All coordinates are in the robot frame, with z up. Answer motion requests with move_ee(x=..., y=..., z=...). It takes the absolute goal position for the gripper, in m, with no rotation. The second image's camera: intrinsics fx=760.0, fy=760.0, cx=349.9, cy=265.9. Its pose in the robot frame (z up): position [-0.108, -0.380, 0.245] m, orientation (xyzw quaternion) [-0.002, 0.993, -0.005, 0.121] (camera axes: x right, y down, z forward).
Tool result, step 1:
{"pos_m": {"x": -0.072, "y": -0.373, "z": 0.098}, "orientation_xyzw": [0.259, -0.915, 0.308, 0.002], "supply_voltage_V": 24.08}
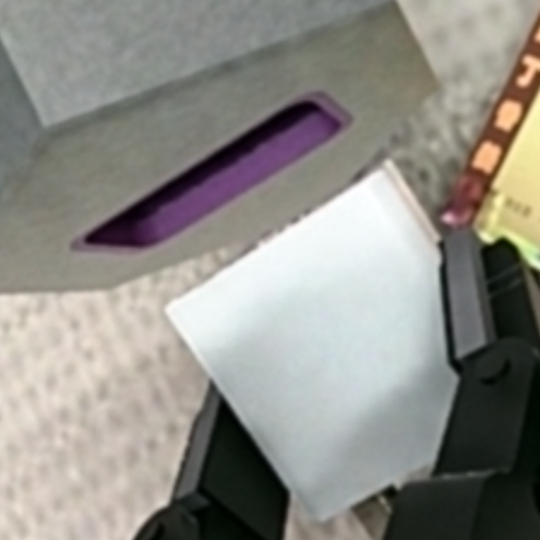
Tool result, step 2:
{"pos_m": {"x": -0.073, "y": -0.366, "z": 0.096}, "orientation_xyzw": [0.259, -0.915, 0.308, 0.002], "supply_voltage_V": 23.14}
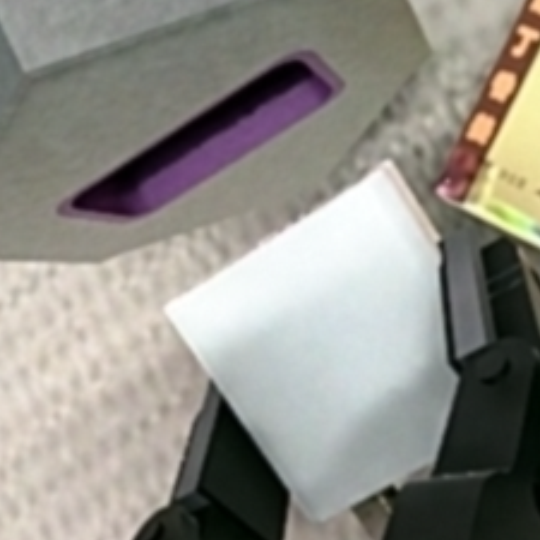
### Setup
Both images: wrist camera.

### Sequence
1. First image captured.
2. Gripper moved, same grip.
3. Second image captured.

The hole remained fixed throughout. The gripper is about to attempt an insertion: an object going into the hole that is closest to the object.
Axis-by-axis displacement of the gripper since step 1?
{"x": -0.001, "y": 0.007, "z": -0.002}
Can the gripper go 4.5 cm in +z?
move_ee(x=-0.073, y=-0.366, z=0.141)
